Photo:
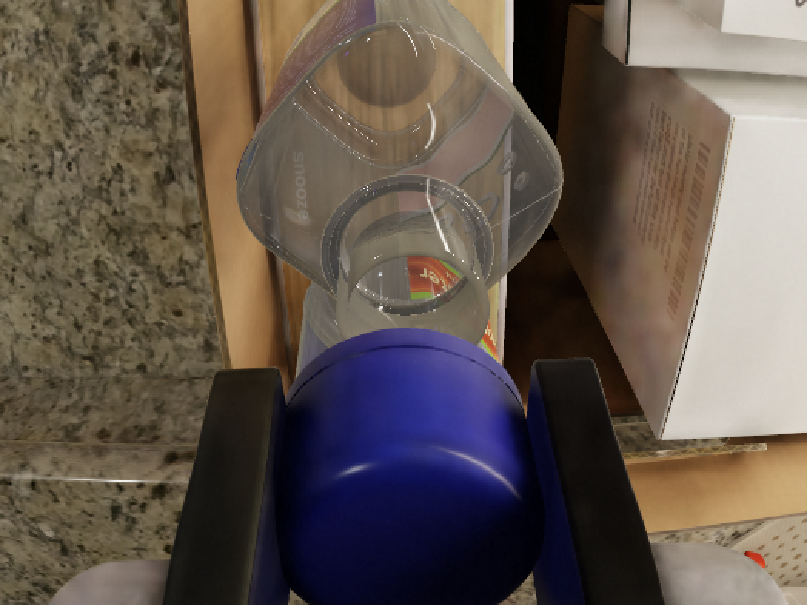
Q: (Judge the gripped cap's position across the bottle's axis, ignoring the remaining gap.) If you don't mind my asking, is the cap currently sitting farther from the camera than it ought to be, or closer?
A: closer
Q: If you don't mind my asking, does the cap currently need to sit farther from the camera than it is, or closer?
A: farther
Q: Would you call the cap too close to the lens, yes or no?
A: Yes
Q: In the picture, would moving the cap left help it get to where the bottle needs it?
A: No
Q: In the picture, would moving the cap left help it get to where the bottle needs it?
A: No
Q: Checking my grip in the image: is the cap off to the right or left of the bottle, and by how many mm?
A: Left, 3 mm
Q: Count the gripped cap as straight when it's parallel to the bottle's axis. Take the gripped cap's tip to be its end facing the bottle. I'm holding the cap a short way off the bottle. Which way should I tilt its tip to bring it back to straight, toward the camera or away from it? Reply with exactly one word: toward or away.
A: toward
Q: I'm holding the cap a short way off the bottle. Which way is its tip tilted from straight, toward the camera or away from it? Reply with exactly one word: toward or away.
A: away
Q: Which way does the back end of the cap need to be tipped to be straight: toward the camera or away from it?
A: The back end needs to be tipped away from the camera.
